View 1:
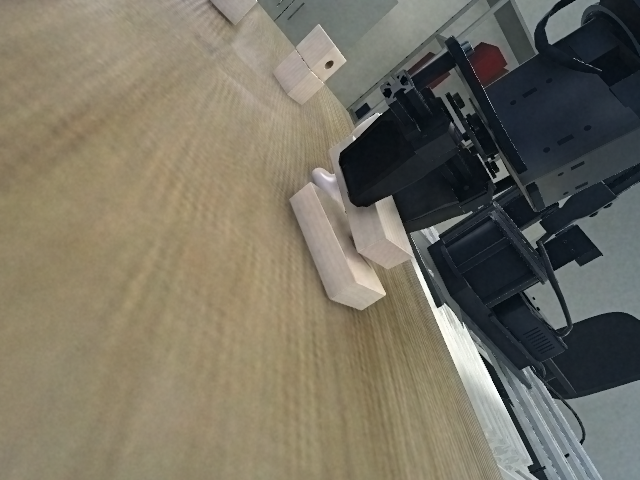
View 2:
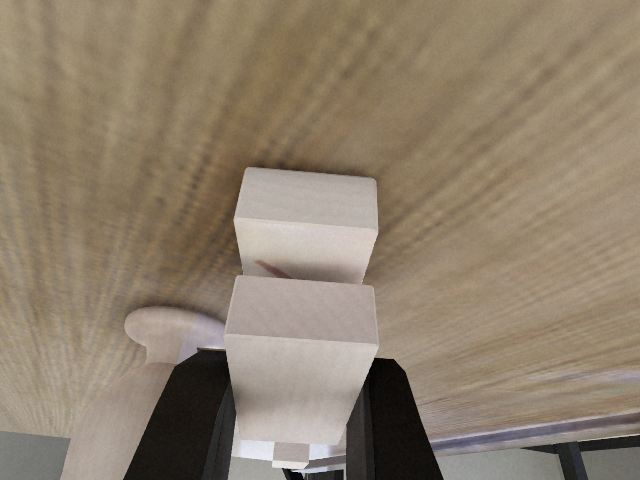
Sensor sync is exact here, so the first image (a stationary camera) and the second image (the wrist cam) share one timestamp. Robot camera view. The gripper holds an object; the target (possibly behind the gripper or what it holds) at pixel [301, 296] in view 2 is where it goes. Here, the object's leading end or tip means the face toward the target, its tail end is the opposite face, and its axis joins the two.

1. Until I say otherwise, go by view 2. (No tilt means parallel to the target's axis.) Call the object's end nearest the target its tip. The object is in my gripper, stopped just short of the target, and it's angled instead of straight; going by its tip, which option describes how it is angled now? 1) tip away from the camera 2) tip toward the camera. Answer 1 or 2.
1
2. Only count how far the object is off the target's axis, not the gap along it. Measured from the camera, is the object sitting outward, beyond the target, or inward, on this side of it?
Outward
